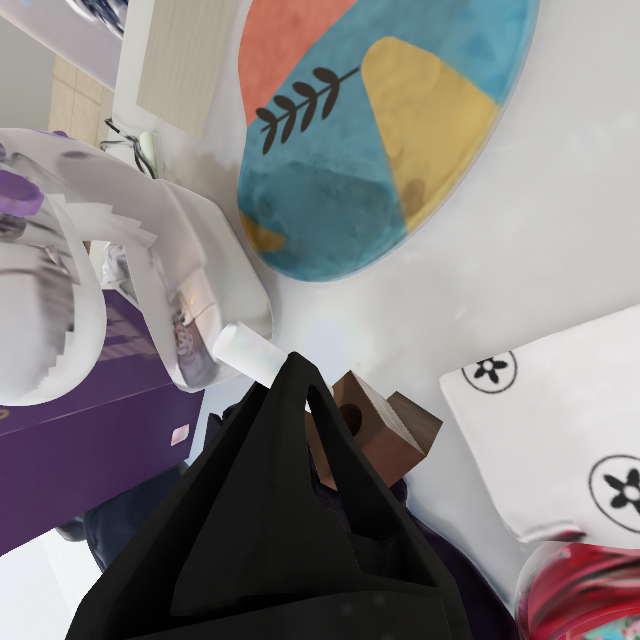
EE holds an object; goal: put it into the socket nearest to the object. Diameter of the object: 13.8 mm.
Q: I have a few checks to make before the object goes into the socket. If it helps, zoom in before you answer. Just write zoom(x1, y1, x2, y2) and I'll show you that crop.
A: zoom(220, 240, 460, 480)
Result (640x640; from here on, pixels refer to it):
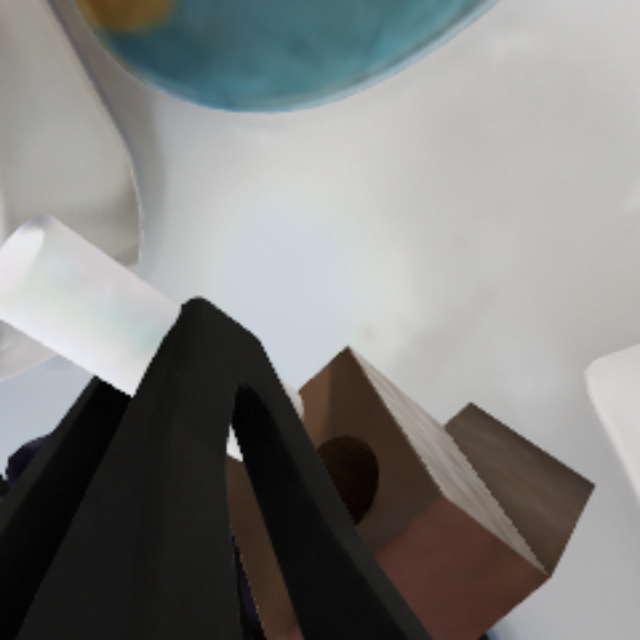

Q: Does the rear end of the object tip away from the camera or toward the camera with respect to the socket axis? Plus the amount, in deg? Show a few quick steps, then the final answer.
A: Leading end at [269, 424]
50 mm back along its center line: [15, 259]
If it were straight, that would be at [20, 248]
The difference has a component of 2.8 px toward the camera
At about 2.66 px/mm, that's 2.8 / 2.66 = 1.1 mm
Its rear end leans asin(1.1 / 50) = 1° that way, so its leading end points away from the camera
Final answer: Toward, 1°

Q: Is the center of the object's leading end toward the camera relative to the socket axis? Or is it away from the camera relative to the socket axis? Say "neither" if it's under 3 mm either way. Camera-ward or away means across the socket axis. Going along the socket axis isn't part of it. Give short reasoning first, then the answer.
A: Leading end at [269, 424], socket at [334, 486]
Gap along the axis ≈ 25.3 mm
Pushed straight in, it lands at [360, 488]
Its miss has a component of 24.3 px toward the camera
Scale that way ≈ 4.27 px/mm
Offset = 24.3 / 4.27 = 5.7 mm
Final answer: Toward

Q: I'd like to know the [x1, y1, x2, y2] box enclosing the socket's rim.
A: [292, 436, 378, 540]

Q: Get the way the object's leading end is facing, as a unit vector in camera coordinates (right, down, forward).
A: [0.64, 0.56, 0.53]

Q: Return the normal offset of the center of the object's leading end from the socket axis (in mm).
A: 6.1 mm
